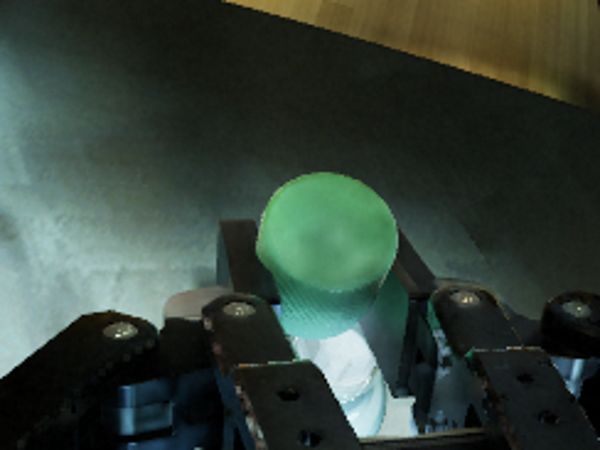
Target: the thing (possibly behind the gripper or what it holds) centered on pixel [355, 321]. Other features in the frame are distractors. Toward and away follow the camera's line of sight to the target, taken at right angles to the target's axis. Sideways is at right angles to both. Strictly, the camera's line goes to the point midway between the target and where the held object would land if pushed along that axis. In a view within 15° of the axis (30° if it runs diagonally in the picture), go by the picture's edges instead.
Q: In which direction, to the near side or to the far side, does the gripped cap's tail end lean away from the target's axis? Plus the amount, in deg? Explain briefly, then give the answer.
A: If it were straight, the gripped cap would be seen about 25° from end-on
It's seen about 27° from end-on
Its tail end leans 27 - 25 = 2° to the far side, so its leading end points to the near side
So: Far side, 2°
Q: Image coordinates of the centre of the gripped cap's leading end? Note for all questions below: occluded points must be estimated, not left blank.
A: (311, 283)
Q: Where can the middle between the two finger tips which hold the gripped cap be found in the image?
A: (303, 262)
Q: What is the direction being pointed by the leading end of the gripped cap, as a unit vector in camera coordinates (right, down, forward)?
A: [-0.03, 0.58, 0.81]
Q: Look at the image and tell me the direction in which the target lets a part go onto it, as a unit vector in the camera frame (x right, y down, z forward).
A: [-0.02, 0.55, 0.84]
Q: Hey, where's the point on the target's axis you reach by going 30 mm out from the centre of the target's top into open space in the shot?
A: (386, 267)
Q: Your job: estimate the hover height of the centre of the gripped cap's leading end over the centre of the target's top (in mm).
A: 21.7 mm
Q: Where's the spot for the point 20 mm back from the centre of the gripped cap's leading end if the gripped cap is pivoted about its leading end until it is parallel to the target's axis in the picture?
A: (329, 240)
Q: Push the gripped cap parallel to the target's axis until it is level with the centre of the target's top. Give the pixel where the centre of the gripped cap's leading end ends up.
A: (296, 320)
